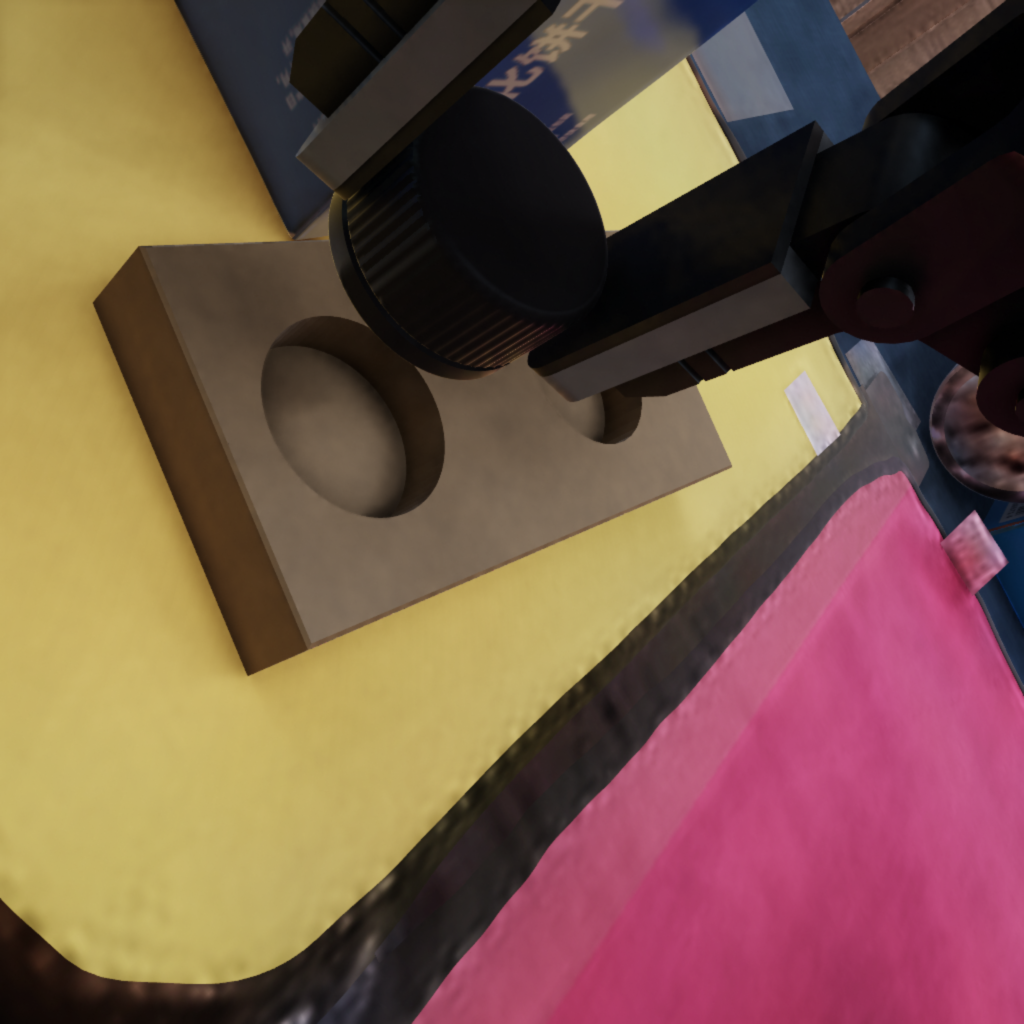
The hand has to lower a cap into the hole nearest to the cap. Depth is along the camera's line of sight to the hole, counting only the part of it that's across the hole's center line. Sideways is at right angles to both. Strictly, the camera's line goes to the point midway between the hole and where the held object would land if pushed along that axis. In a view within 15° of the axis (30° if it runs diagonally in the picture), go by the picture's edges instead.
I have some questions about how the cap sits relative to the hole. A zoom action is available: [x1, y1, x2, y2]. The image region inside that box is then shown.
[30, 20, 640, 630]
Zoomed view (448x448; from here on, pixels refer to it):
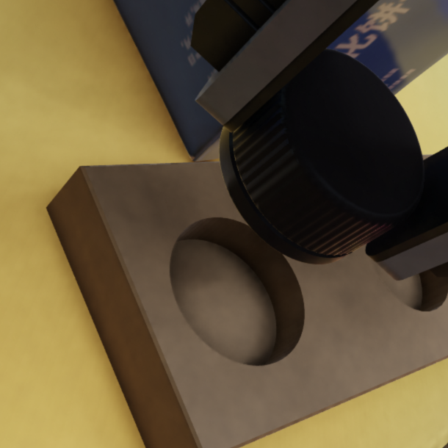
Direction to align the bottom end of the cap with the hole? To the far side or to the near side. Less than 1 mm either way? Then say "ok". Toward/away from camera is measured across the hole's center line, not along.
far side
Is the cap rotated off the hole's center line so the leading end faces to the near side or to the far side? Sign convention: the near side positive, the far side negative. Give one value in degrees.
-3
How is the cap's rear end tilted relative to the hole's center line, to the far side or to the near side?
near side
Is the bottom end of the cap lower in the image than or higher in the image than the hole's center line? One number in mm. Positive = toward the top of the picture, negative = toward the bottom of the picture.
9.8
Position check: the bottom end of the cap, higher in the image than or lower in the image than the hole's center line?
higher
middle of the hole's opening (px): (241,290)
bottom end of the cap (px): (294,182)
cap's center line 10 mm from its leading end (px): (331,154)
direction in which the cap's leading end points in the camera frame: [-0.65, 0.28, 0.70]
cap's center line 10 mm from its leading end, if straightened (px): (332,152)
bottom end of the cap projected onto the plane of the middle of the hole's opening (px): (205,254)
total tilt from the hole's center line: 3°
